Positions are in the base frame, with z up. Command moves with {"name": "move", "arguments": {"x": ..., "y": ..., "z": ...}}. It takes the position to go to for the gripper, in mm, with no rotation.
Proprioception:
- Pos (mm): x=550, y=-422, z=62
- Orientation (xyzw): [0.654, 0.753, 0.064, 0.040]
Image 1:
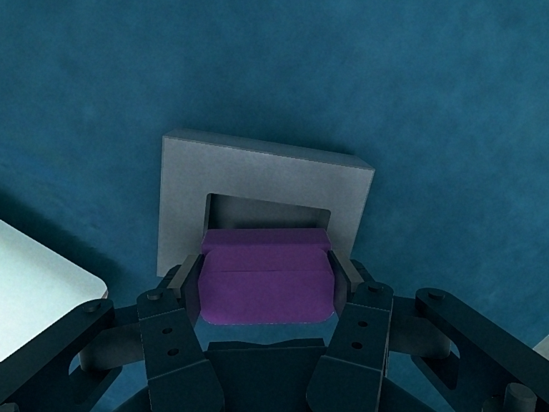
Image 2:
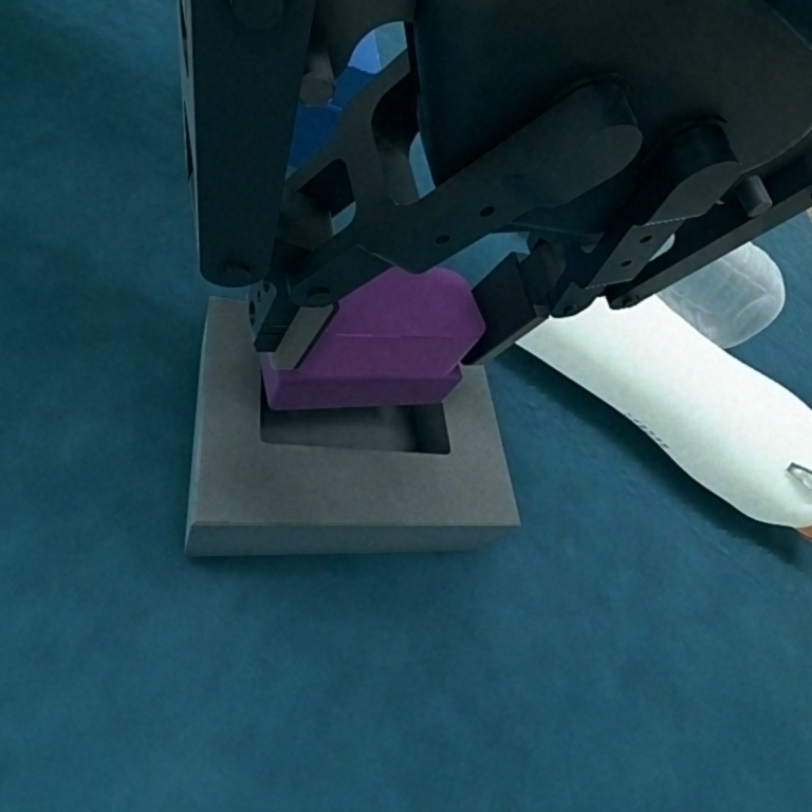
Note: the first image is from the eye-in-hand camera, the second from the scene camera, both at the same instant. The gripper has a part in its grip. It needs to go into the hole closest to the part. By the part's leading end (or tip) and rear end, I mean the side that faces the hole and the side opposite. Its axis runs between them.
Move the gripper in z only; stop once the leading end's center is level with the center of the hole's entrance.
{"name": "move", "arguments": {"x": 550, "y": -422, "z": 59}}

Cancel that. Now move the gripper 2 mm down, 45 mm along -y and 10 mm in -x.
{"name": "move", "arguments": {"x": 540, "y": -467, "z": 60}}
